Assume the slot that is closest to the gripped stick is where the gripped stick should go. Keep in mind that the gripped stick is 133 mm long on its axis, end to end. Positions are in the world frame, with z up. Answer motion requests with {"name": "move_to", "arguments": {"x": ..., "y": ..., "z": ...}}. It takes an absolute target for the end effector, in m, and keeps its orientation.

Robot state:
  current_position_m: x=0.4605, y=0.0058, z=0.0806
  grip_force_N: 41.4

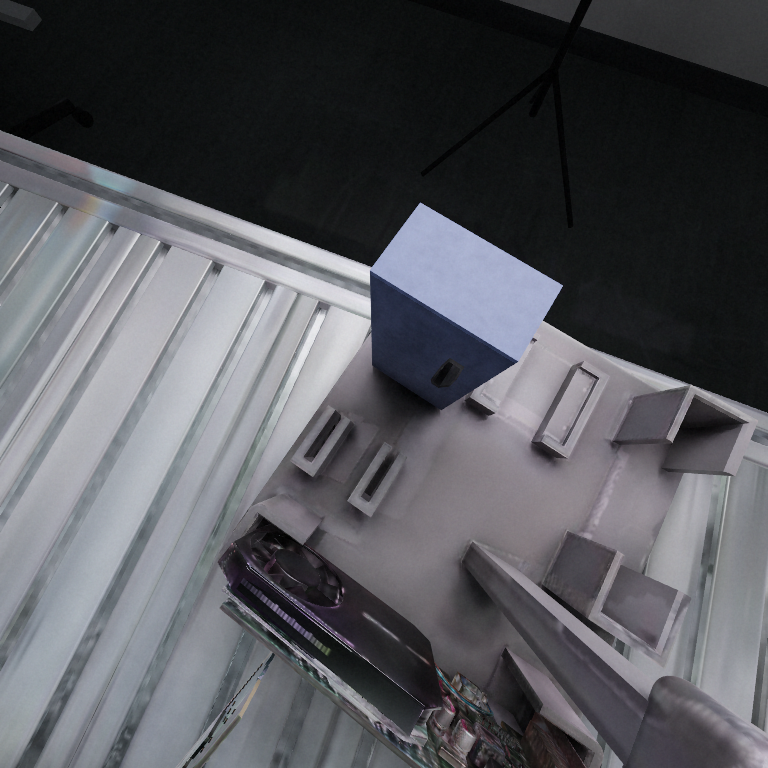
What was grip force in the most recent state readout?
41.4 N
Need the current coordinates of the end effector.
x=0.4605, y=0.0058, z=0.0806
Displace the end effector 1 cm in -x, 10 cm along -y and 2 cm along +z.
{"name": "move_to", "arguments": {"x": 0.4505, "y": -0.0942, "z": 0.1006}}
